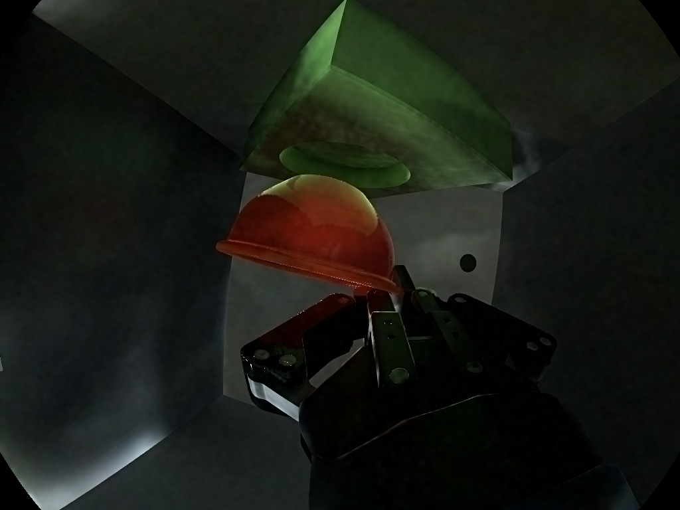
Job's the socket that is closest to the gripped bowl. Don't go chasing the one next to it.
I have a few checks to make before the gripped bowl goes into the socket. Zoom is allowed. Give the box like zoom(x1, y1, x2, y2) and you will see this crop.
zoom(210, 0, 460, 250)
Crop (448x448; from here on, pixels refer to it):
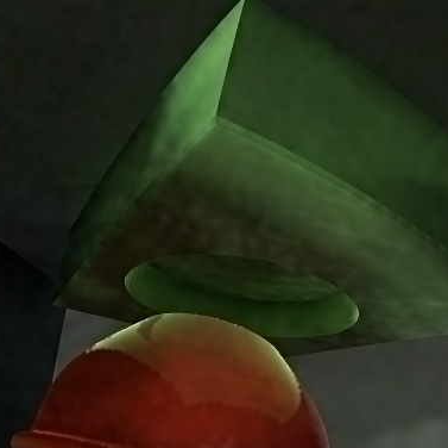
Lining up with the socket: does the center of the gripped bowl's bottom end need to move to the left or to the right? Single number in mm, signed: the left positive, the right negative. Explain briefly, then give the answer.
Leading end at [210, 344], socket at [240, 303]
Gap along the axis ≈ 14.8 mm
Pushed straight in, it lands at [217, 304]
Its miss has a component of 23.1 px to the left
Scale that way ≈ 2.88 px/mm
Offset = 23.1 / 2.88 = 8.0 mm
Answer: -8.0
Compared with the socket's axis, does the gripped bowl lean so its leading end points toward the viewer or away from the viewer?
away
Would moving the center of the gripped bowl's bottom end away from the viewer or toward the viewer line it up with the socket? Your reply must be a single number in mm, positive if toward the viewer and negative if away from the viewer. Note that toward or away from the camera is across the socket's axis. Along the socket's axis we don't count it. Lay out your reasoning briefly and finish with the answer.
Leading end at [210, 344], socket at [240, 303]
Gap along the axis ≈ 14.8 mm
Pushed straight in, it lands at [217, 304]
Its miss has a component of 4.0 px away from the viewer
Scale that way ≈ 0.88 px/mm
Offset = 4.0 / 0.88 = 4.5 mm
Answer: +4.5
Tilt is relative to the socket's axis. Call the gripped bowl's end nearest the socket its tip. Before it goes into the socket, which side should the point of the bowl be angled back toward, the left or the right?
It should be angled back toward the left.
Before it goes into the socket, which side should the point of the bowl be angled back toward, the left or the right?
It should be angled back toward the left.
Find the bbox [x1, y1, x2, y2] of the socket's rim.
[124, 254, 358, 337]
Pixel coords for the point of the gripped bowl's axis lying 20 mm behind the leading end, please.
[196, 398]
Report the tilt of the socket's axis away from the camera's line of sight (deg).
72°
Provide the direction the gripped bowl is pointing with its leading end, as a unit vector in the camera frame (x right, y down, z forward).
[0.23, -0.96, 0.13]
